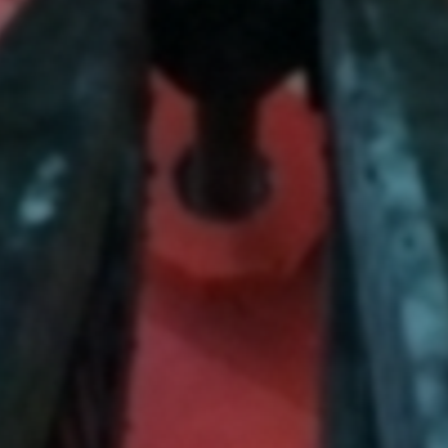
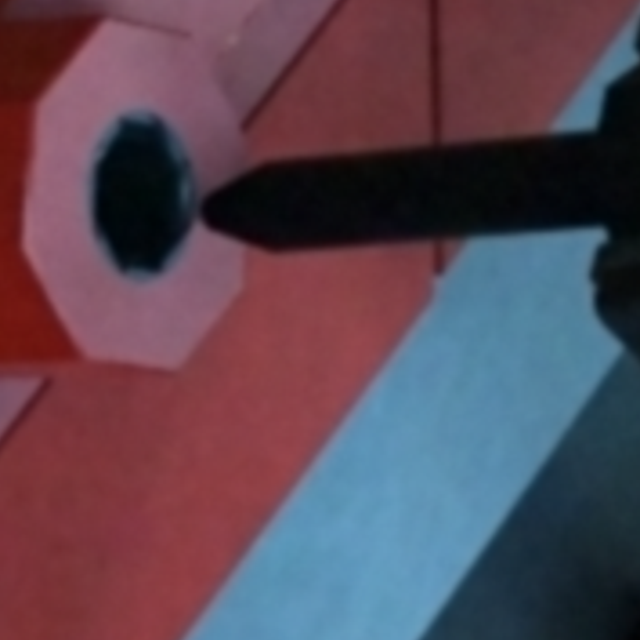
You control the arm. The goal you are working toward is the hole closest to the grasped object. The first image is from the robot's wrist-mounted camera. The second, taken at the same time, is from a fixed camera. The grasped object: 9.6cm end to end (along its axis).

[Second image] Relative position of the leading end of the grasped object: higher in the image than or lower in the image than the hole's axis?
lower

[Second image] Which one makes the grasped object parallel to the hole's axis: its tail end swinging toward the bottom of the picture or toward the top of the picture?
down

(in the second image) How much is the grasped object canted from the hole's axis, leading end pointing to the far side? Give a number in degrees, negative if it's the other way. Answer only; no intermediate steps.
8

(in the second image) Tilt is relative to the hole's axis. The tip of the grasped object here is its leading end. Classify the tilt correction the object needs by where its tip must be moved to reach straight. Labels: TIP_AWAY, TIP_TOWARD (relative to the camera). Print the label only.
TIP_TOWARD

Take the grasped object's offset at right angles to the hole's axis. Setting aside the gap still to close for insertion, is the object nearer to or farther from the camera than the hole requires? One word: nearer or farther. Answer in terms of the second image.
farther

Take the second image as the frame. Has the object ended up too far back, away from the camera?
Yes
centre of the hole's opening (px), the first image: [222, 178]
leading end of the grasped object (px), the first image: [226, 211]
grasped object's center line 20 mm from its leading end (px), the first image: [226, 132]
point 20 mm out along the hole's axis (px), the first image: [226, 122]
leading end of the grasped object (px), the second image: [211, 212]
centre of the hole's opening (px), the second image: [141, 196]
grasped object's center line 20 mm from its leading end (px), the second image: [432, 193]
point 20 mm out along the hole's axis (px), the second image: [390, 185]
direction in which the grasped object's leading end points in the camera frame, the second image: [-0.64, -0.01, 0.77]
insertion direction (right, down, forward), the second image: [-0.74, -0.03, 0.67]
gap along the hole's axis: 2 mm
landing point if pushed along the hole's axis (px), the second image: [184, 213]
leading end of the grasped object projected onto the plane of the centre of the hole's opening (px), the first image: [225, 216]
